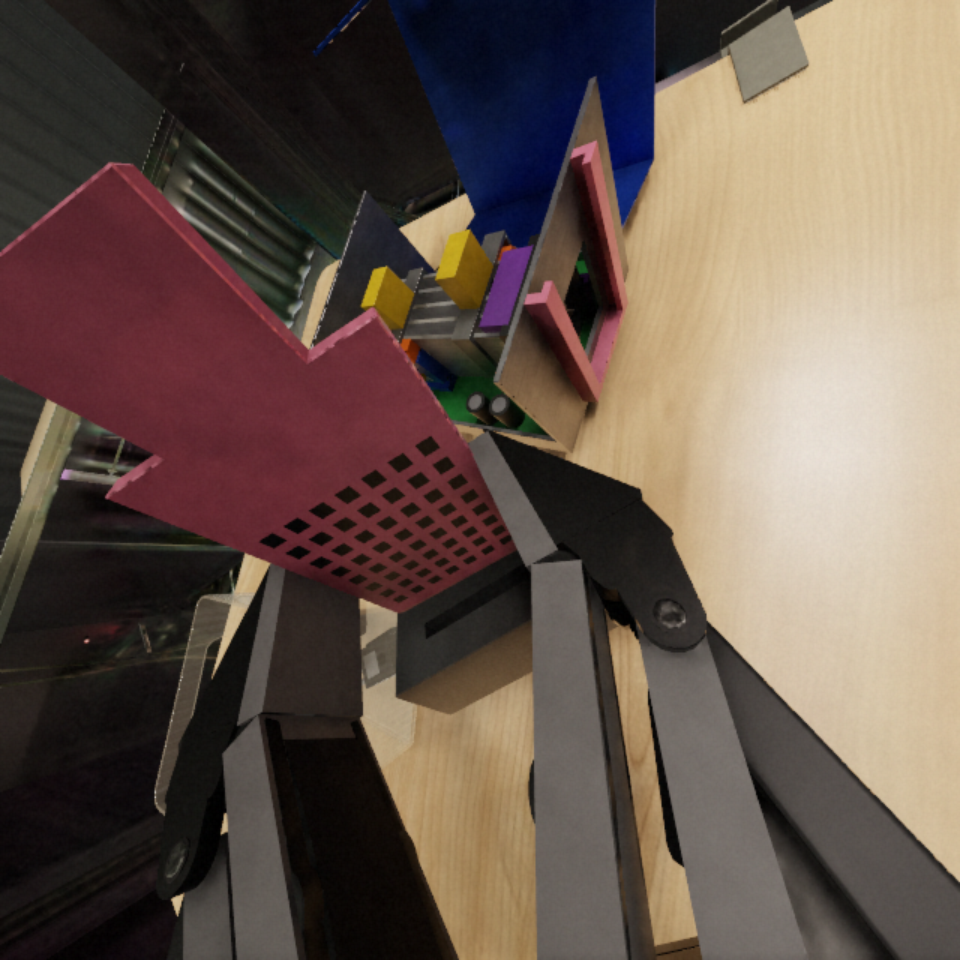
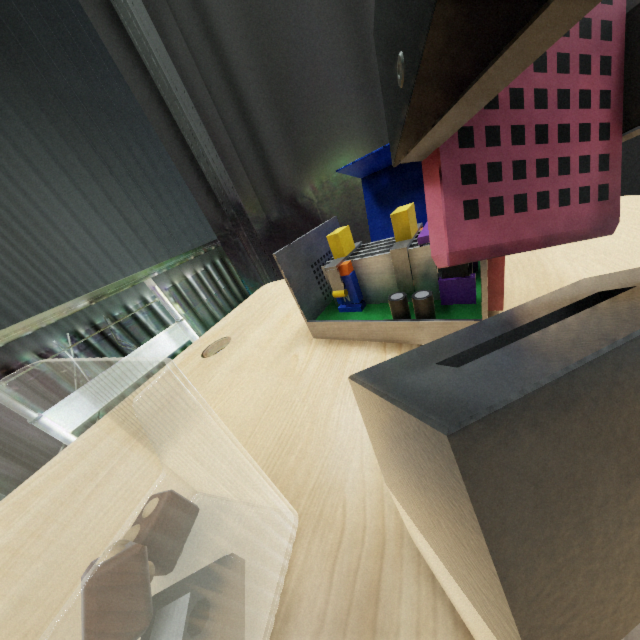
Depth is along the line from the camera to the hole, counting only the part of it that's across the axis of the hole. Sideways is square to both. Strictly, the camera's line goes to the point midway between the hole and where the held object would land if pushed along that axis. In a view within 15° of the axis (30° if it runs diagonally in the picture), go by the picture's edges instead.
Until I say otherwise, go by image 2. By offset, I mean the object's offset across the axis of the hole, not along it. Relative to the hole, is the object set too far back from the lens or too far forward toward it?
Too far back from the lens, 3 mm.
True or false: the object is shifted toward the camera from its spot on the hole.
False
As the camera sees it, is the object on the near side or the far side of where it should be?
the far side
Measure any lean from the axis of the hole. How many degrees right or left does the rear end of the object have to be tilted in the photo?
14° left.
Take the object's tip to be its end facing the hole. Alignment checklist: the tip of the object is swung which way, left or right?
left
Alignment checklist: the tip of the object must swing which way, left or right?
right
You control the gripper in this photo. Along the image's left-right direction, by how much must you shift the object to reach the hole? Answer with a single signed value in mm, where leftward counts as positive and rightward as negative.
+3 mm
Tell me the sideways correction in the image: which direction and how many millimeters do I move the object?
Left, 3 mm
